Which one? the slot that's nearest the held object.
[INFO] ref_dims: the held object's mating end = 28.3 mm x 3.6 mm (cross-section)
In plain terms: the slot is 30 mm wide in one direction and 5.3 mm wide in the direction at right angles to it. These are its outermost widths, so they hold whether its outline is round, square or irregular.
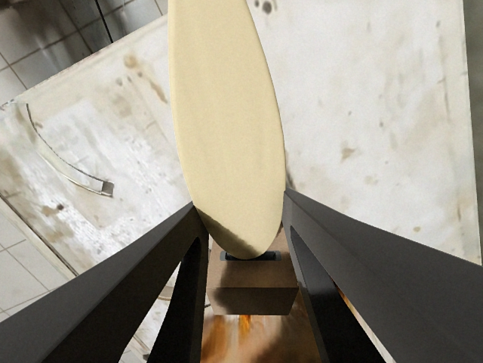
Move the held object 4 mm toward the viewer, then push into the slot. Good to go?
Not yet. That move goes the wrong way. Swing the held object's tail end 4° to the right and 7° away from the viewer, pivoting on its leading end. Roll it 9° clockwise, as seen from its tail end. Shift the held object 4 mm away from the viewer. Then push it straight in.

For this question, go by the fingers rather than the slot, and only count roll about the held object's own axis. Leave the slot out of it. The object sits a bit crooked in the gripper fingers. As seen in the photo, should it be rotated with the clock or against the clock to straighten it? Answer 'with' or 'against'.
with
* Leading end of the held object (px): (250, 255)
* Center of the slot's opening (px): (250, 255)
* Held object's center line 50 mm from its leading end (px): (240, 195)
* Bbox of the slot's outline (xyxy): [224, 251, 276, 260]
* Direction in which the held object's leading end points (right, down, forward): [0.11, 0.72, 0.68]
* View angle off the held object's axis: 23°
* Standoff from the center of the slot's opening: 6 mm
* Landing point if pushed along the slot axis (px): (250, 261)
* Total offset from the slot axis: 4 mm
